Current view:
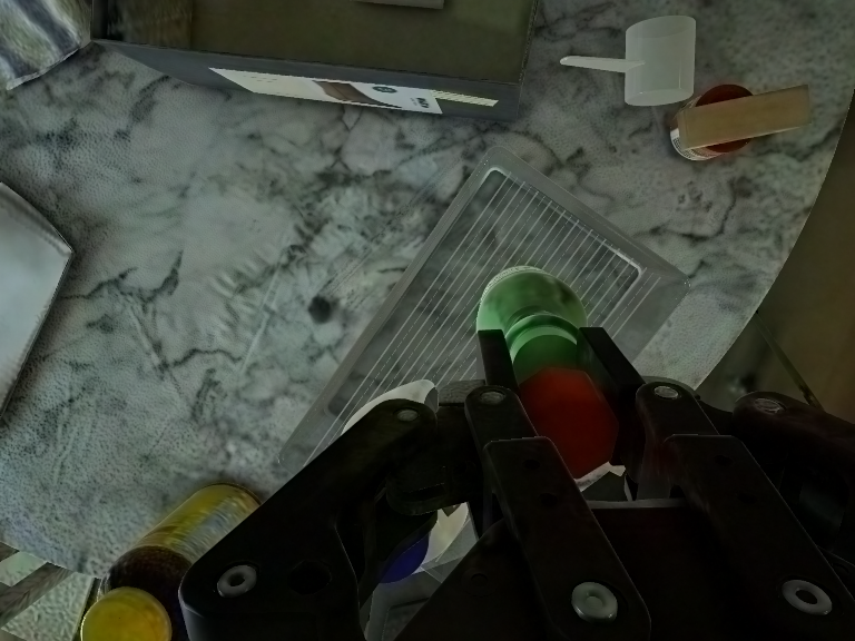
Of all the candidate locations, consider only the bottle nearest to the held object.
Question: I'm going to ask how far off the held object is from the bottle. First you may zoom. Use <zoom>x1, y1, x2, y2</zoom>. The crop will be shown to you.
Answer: <zoom>450, 290, 640, 480</zoom>
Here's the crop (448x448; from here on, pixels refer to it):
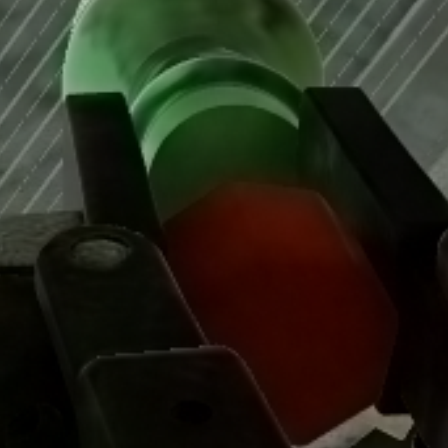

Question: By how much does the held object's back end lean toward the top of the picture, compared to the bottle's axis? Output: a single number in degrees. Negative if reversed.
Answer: -15

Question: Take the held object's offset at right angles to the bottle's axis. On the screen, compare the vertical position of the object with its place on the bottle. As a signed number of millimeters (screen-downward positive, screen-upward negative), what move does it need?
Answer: -4.0 mm

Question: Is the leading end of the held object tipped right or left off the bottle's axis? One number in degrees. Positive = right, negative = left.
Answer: -7

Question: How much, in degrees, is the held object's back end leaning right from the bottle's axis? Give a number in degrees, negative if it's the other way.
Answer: 7

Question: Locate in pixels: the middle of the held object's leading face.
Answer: [251, 281]

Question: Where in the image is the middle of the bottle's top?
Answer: [235, 191]

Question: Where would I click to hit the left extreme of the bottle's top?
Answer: [145, 189]

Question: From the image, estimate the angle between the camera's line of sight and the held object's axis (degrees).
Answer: 34 deg

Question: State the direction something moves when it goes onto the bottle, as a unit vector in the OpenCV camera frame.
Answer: [0.11, -0.13, 0.98]

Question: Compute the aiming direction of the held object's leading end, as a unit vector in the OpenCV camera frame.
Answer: [-0.01, -0.39, 0.92]

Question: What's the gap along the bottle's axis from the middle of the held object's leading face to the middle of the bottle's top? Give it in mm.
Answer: Unclear from nearly end-on: roughly 11 to 29 mm. A look from the side would help.

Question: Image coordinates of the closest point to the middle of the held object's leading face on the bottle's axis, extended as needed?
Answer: [258, 245]

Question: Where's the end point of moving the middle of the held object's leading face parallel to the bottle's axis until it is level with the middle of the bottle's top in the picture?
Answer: [229, 222]
